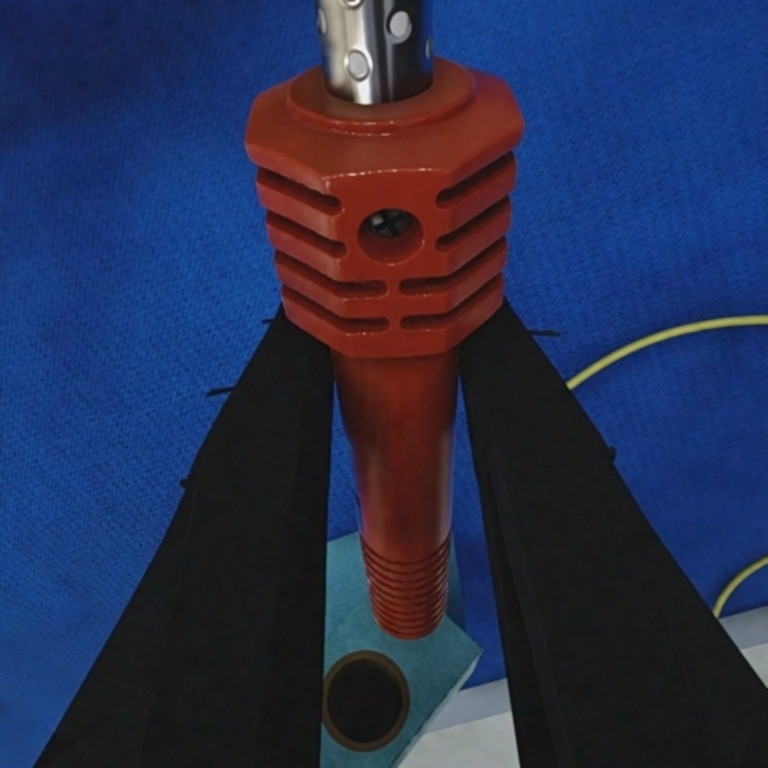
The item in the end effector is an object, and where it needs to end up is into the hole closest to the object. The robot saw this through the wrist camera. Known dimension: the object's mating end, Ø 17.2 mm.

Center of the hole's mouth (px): (364, 699)
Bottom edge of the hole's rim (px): (363, 742)
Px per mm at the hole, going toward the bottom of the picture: 4.7
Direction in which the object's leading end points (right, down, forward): [0.05, 0.69, 0.72]
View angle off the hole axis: 7 degrees
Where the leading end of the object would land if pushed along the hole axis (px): (410, 622)
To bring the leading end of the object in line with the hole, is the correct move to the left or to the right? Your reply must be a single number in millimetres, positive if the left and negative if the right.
11.4
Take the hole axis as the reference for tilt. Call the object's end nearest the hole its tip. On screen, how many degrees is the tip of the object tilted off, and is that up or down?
11°, down
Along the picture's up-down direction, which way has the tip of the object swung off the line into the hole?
Downward
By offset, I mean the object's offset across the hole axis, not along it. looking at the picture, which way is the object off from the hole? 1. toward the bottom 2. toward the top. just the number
2
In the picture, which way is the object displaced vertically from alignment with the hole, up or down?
Up
